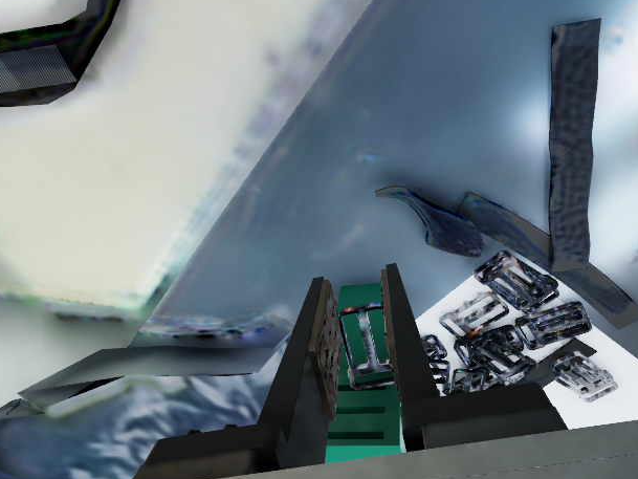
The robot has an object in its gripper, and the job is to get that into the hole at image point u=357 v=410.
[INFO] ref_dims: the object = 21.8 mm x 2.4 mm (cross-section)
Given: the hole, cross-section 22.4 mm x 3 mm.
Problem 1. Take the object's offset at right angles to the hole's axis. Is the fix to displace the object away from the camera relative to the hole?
No

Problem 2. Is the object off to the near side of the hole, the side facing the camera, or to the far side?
far

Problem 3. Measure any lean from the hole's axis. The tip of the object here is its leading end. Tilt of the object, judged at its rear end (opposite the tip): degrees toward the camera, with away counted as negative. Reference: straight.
-12.7°

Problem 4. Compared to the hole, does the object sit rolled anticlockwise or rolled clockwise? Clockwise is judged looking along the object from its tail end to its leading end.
anticlockwise
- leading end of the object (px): (378,385)
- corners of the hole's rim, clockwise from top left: (330,407), (385,406), (384,413), (329,414)
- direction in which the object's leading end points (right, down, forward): [0.22, 0.94, 0.26]
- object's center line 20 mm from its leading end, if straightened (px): (369,350)
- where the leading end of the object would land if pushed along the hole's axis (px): (380,393)
